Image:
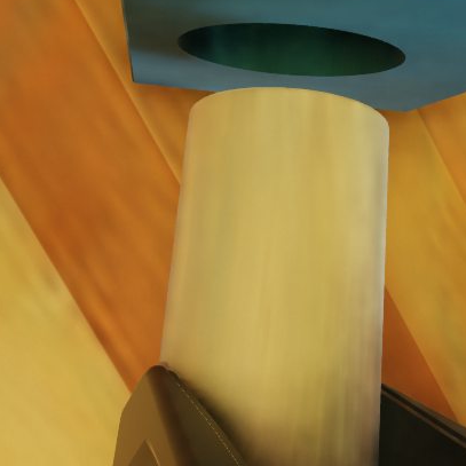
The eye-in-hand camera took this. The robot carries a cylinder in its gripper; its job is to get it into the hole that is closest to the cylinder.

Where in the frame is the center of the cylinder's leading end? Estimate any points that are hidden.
[288, 119]
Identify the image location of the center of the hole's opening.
[290, 53]
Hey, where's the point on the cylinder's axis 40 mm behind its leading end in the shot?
[265, 415]
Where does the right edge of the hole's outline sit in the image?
[403, 62]
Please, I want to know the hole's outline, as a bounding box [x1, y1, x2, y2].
[177, 23, 405, 76]
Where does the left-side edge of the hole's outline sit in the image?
[178, 45]
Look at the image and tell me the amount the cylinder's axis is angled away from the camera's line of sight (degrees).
73°
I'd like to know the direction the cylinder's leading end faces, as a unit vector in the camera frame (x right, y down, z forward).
[0.09, -0.95, 0.30]
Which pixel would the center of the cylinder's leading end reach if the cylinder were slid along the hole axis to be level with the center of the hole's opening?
[293, 53]
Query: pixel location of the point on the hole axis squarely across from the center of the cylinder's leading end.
[284, 119]
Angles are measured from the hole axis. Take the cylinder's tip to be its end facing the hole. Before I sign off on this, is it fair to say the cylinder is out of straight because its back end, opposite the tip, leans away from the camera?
No
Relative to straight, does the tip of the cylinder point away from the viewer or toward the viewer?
away
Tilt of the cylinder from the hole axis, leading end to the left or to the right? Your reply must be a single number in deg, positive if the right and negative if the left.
0
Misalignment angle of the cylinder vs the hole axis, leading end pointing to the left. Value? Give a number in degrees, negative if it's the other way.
0
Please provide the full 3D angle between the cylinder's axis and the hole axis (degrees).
10°
